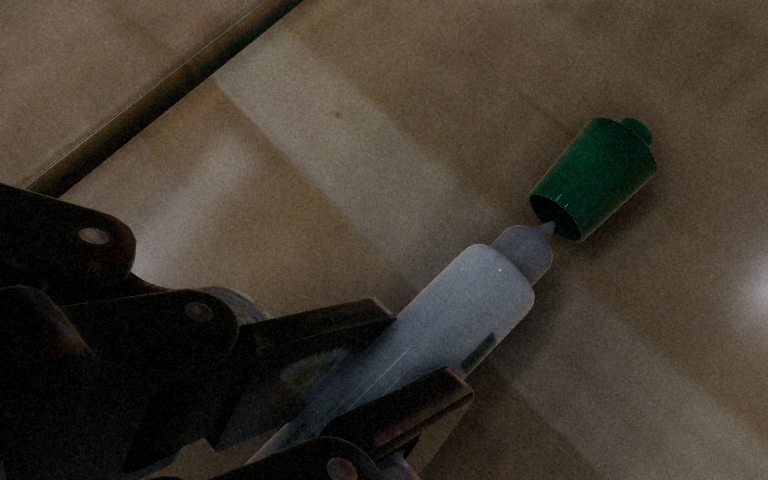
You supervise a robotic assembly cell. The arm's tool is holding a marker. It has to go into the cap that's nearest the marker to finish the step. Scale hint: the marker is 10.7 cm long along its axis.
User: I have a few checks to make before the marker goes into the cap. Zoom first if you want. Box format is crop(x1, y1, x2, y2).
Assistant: crop(410, 150, 650, 390)
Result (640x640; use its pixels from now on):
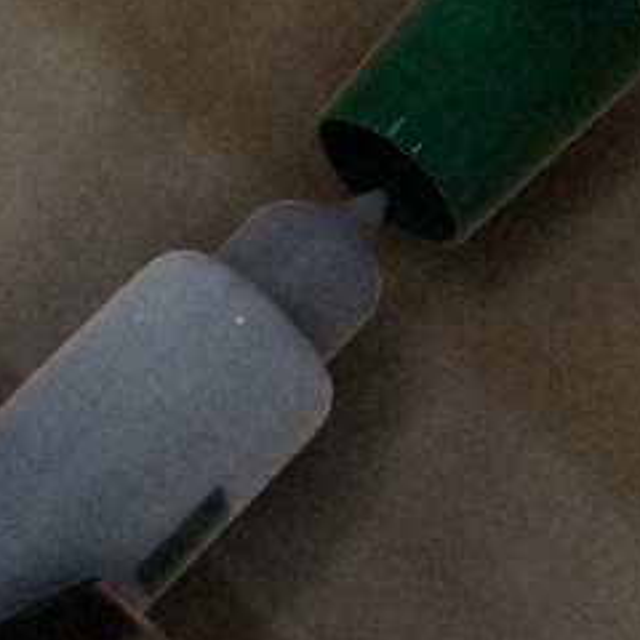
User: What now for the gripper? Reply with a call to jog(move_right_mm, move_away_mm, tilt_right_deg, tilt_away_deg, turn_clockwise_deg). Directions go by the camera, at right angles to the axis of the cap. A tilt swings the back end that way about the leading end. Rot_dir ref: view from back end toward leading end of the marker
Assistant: jog(-0.5, 4.0, 1, 4, 0)
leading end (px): (382, 194)
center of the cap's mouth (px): (386, 180)
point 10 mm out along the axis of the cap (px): (303, 268)
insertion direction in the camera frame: [0.70, -0.70, 0.15]
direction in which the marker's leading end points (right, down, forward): [0.71, -0.67, 0.21]
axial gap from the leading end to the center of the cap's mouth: 2.6 mm
